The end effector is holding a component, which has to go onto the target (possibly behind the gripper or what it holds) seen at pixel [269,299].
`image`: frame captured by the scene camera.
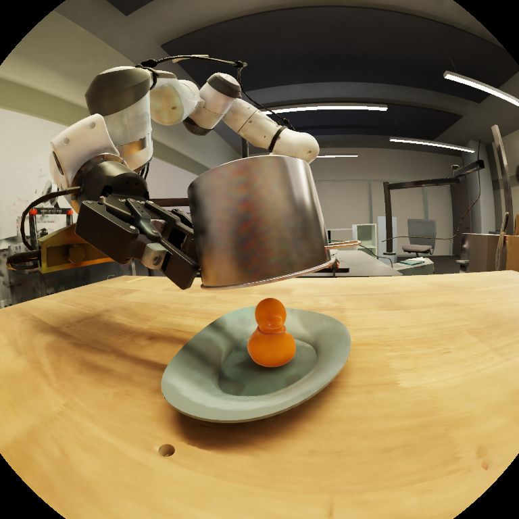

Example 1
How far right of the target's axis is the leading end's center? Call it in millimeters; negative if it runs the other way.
-1
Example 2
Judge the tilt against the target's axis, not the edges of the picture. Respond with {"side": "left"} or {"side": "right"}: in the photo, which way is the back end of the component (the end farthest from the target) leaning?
{"side": "left"}
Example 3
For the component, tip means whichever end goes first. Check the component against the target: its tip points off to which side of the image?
Right
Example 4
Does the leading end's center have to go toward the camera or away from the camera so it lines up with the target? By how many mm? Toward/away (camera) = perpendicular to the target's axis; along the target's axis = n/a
Can't tell exactly from this view: probably between 4 mm toward and 7 mm away. A closer look or another angle would help.
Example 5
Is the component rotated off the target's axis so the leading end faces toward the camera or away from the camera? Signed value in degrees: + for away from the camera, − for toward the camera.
-4
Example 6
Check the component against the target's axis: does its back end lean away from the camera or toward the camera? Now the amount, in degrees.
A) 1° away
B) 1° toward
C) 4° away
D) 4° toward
C
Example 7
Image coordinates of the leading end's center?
(267,273)
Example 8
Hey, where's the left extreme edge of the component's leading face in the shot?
(203,285)
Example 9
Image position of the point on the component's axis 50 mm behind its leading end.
(253,205)
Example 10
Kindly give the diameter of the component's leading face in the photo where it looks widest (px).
137 px
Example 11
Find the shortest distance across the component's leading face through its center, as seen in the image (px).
16 px
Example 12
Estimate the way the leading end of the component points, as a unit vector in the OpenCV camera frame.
[0.20, 0.98, 0.04]
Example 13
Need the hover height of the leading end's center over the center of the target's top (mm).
20 mm
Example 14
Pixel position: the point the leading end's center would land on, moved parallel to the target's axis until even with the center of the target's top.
(268,300)
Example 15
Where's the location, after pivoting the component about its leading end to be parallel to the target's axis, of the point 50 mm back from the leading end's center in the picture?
(264,202)
